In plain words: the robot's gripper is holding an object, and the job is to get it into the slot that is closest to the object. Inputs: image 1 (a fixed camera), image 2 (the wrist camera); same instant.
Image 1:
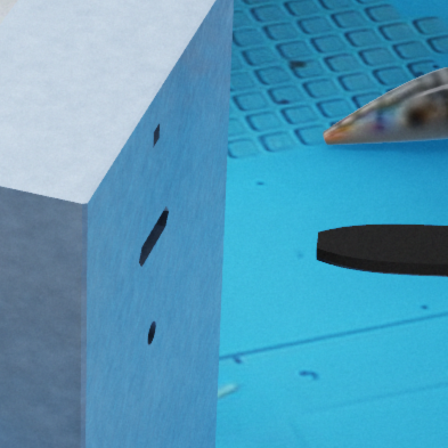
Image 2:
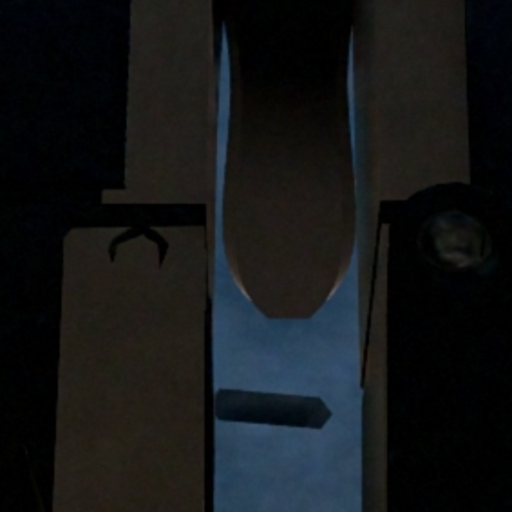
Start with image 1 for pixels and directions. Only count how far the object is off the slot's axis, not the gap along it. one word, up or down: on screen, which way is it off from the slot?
up
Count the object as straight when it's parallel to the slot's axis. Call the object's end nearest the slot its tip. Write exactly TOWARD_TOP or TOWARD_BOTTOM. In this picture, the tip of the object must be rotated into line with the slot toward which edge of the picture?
TOWARD_TOP
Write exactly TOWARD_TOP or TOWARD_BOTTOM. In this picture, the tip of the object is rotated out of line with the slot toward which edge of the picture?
TOWARD_BOTTOM
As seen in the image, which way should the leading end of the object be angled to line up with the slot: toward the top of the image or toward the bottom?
top
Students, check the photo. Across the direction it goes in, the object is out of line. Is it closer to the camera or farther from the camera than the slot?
Farther
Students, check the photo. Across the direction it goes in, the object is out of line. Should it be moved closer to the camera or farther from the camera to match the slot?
Closer
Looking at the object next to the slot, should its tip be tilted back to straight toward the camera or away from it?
Its tip should be tilted back away from the camera.
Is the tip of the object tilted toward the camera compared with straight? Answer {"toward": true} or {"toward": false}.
{"toward": true}
